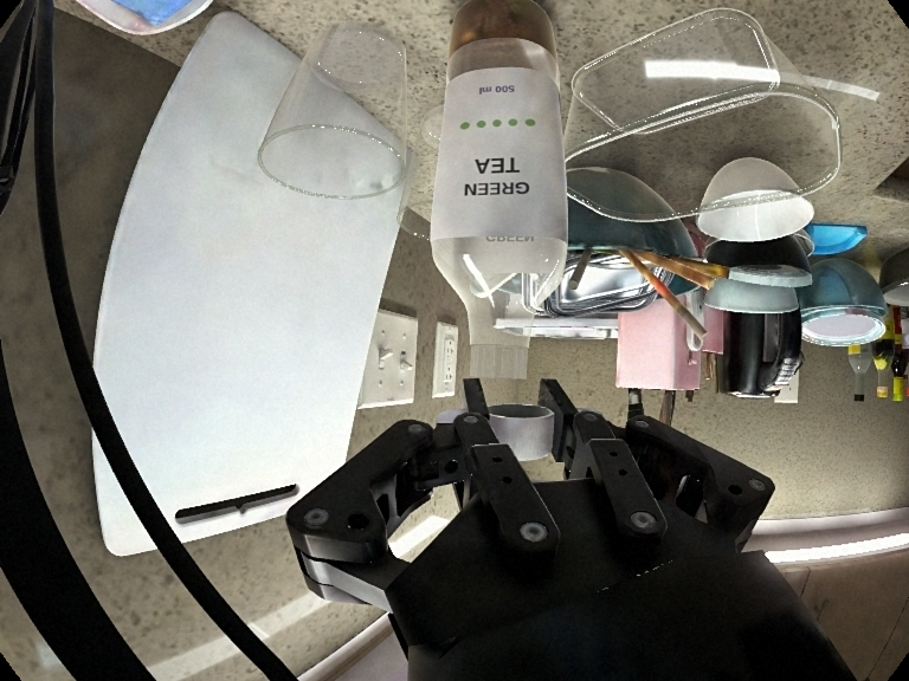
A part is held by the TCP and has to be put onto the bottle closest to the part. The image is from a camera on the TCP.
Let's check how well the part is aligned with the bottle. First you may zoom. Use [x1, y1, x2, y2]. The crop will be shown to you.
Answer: [400, 290, 610, 500]
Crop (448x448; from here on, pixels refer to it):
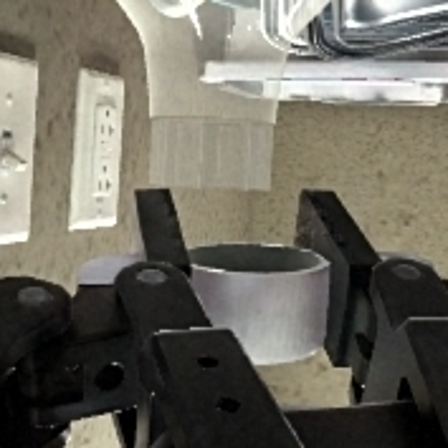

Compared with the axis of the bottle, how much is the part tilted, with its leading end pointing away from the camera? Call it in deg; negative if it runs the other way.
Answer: -5

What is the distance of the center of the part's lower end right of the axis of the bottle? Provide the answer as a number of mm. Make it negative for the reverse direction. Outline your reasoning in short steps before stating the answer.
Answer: Leading end at (251, 257), bottle at (208, 187)
Gap along the axis ≈ 12.7 mm
Pushed straight on, it lands at (255, 191)
Its miss has a component of 47.1 px right
Scale that way ≈ 5.06 px/mm
Offset = 47.1 / 5.06 = 9.3 mm
So: 9.3

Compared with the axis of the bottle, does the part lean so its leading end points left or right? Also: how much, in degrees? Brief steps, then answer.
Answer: Leading end at (251, 257)
10 mm back along its center line: (248, 307)
If it were straight, that would be at (247, 308)
The difference has a component of 1.1 px right
At about 5.21 px/mm, that's 1.1 / 5.21 = 0.2 mm
Its tail end leans asin(0.2 / 10) = 1° that way, so its leading end points left
So: left, 1°
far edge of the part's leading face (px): (250, 242)
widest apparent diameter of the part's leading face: 159 px
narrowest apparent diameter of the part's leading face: 32 px
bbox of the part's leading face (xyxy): [171, 242, 330, 275]
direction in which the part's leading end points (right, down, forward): [0.03, -1.00, -0.02]
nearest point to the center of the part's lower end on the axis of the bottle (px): (204, 248)
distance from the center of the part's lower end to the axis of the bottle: 15.5 mm
